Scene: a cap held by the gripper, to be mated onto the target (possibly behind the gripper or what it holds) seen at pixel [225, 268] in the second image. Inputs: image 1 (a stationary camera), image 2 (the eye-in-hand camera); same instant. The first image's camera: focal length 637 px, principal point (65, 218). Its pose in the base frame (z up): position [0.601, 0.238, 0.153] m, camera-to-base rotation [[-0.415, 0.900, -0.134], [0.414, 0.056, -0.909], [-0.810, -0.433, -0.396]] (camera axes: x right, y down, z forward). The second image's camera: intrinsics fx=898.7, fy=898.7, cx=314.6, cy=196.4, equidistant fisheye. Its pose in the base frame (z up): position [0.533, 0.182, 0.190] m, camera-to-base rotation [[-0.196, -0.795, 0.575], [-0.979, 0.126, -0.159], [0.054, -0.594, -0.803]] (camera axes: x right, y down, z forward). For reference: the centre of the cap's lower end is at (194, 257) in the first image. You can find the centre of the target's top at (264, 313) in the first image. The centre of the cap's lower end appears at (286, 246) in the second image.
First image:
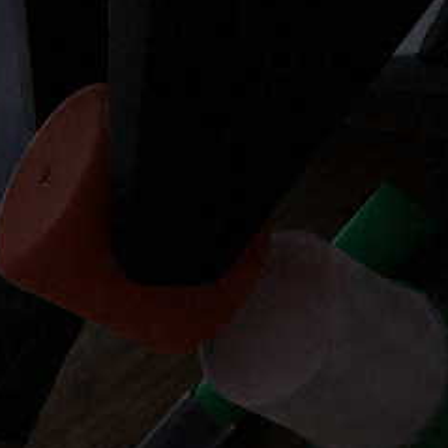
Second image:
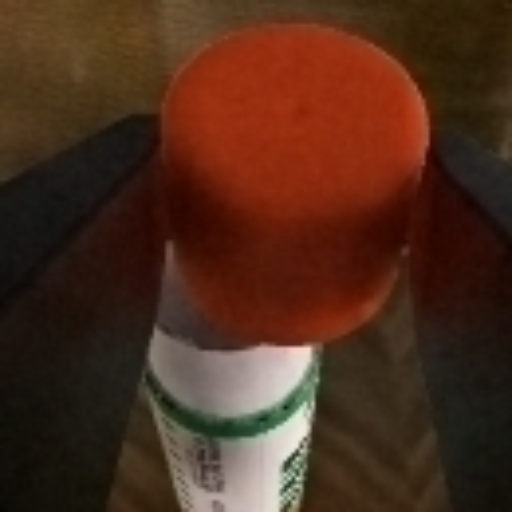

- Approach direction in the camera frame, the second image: [-0.05, 0.59, 0.80]
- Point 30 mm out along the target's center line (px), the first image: (67, 206)
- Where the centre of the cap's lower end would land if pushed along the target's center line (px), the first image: (237, 282)
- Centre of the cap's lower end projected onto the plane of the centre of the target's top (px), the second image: (284, 282)
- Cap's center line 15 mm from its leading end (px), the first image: (102, 207)
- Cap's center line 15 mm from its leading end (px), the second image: (292, 163)
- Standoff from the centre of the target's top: 7.9 mm
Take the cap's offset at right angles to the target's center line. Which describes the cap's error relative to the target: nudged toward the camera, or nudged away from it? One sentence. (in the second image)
It's nudged toward the camera.
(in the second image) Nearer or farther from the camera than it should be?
nearer
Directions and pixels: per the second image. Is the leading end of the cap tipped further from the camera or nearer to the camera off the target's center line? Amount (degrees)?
0 deg
